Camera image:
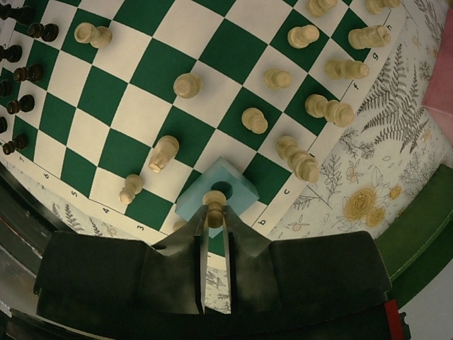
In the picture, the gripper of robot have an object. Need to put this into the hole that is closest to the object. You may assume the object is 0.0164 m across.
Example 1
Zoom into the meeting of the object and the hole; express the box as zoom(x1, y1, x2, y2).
zoom(170, 150, 270, 250)
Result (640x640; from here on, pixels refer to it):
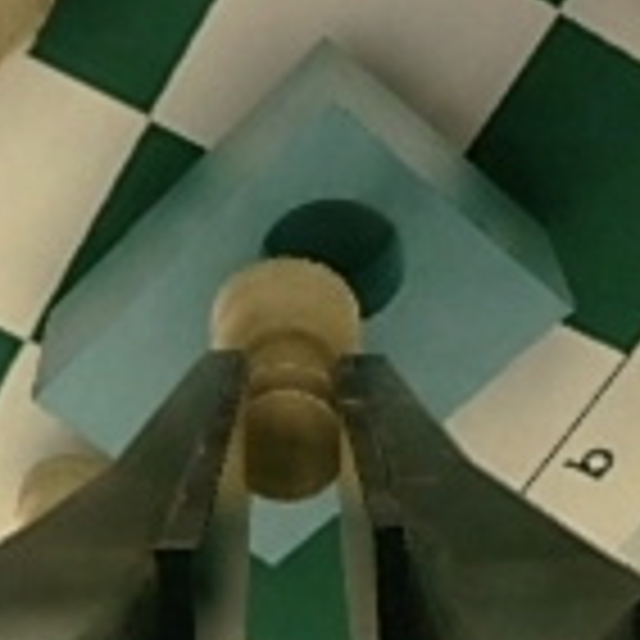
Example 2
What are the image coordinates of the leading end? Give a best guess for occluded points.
[285, 321]
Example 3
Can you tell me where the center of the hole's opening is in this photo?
[331, 265]
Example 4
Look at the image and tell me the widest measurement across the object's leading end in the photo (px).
148 px
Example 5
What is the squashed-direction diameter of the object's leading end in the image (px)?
125 px
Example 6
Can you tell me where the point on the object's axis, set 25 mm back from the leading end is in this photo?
[287, 455]
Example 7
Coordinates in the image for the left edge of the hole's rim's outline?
[257, 270]
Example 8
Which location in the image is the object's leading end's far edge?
[290, 382]
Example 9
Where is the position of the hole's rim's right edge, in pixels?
[406, 259]
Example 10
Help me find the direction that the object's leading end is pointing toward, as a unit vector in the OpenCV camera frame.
[-0.06, -0.40, 0.92]
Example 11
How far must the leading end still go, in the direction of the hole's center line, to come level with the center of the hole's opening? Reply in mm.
6.9 mm
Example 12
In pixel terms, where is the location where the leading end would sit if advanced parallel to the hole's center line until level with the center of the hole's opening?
[283, 289]
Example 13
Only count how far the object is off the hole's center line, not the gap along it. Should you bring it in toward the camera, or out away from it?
In toward the camera
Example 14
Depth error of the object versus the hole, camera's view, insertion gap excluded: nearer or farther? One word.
farther
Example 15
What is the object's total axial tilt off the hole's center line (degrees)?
1°
